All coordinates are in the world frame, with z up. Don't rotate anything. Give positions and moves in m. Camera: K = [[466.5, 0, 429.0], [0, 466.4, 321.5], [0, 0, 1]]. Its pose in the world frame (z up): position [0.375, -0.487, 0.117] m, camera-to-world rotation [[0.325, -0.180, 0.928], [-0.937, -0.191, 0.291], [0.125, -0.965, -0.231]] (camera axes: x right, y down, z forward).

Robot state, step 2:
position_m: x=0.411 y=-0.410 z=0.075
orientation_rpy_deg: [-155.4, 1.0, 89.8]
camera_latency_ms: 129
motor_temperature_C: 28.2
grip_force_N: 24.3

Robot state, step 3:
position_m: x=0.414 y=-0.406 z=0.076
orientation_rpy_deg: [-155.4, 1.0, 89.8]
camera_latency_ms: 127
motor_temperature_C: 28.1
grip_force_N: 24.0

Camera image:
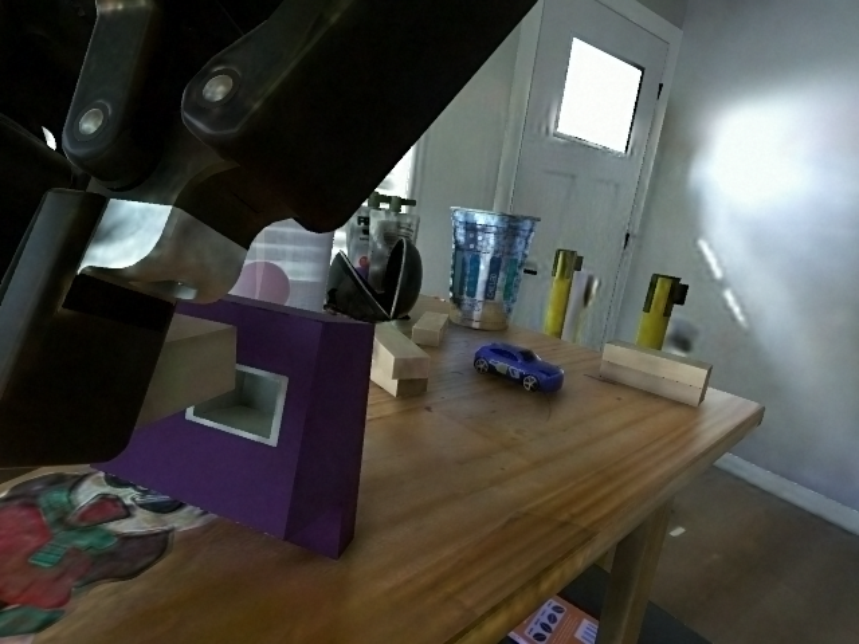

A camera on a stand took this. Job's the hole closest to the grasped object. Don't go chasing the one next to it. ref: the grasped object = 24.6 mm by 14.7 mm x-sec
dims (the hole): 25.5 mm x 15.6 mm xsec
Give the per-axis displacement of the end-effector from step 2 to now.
x=0.003 y=0.004 z=0.001
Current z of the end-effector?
0.076
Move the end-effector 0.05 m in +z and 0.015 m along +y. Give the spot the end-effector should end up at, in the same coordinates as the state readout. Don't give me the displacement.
x=0.414 y=-0.391 z=0.126
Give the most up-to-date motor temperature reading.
28.1 C
